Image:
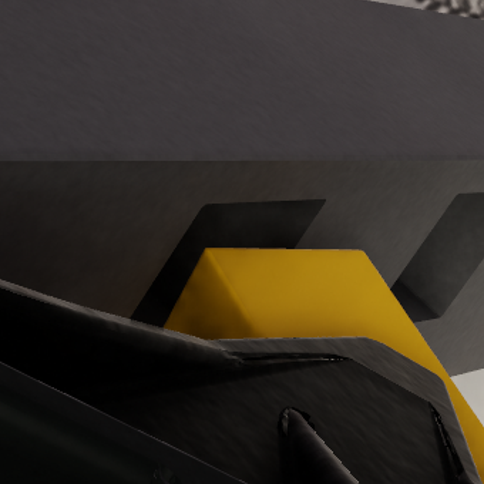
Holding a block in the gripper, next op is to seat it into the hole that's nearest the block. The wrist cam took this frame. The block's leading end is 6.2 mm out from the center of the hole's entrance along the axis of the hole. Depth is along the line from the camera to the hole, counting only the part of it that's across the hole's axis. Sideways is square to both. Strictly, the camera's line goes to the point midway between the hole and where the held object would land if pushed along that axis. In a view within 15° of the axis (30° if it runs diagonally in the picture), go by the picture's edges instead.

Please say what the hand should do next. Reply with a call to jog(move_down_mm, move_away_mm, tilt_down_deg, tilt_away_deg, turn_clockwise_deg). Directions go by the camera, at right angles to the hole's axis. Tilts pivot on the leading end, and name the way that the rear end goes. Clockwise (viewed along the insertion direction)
jog(0.4, -0.3, -12, 14, 11)
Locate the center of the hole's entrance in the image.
(212, 287)
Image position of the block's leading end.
(246, 315)
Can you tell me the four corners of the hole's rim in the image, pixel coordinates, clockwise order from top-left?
(203, 204), (327, 198), (219, 358), (87, 383)
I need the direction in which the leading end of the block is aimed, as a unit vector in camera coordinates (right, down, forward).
[-0.50, -0.66, 0.57]
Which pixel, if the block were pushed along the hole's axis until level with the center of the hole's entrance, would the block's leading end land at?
(215, 285)
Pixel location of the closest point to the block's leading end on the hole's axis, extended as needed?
(243, 317)
